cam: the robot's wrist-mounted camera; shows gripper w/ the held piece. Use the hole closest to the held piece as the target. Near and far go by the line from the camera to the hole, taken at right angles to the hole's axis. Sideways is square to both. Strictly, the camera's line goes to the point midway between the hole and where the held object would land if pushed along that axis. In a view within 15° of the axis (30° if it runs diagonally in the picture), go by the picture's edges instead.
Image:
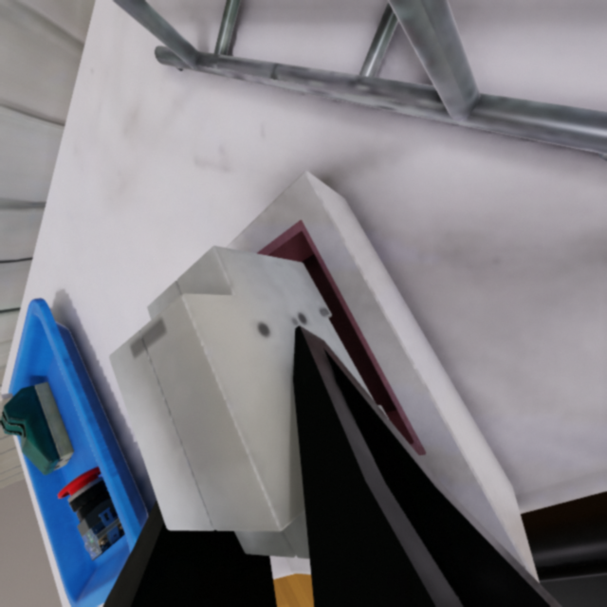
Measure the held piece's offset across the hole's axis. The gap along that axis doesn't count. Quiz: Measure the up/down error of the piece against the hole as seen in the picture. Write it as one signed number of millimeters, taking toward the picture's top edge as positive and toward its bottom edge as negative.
-6 mm
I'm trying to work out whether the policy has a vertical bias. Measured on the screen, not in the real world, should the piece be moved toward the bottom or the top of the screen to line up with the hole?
Top
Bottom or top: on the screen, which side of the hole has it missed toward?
bottom
